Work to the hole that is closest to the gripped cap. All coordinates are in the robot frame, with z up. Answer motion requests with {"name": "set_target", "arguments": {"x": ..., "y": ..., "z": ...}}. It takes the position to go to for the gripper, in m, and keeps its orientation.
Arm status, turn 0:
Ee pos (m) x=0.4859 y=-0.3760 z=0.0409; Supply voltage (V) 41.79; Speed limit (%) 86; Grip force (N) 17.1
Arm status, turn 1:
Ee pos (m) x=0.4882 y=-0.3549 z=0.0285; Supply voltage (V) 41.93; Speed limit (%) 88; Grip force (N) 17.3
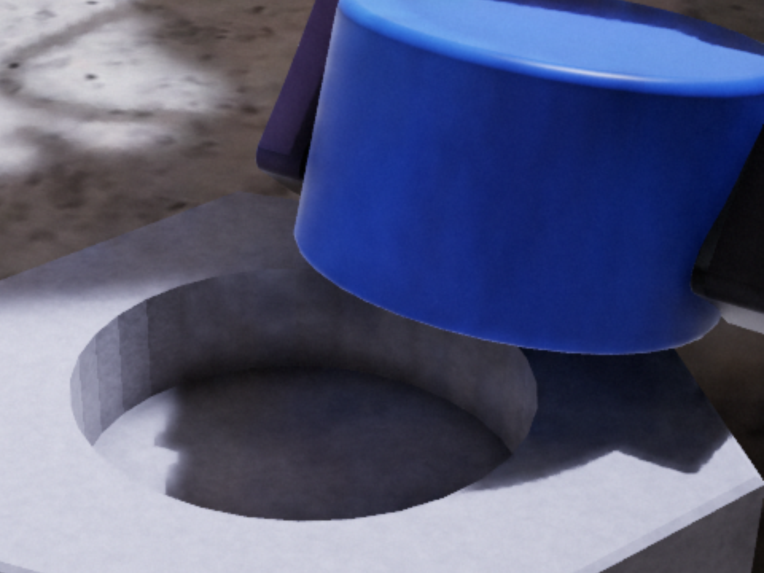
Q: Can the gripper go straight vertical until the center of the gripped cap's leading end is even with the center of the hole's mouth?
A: {"name": "set_target", "arguments": {"x": 0.4882, "y": -0.3549, "z": 0.0210}}
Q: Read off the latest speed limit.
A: 88%
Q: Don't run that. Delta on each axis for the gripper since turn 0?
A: x=0.0023 y=0.0211 z=-0.0124
